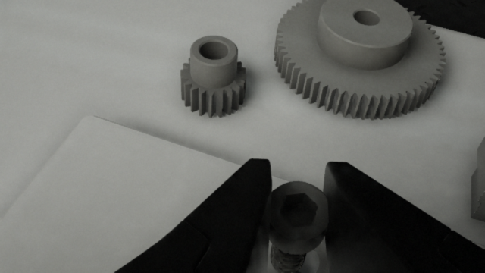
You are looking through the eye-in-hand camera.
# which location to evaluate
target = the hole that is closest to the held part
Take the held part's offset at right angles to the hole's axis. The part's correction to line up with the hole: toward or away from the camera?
Away

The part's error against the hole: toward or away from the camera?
Toward

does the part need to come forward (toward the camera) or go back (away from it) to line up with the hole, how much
back, 5.1 mm

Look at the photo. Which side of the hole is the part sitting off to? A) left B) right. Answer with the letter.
A

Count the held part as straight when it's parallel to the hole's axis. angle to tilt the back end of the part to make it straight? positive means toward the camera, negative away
-11.0°
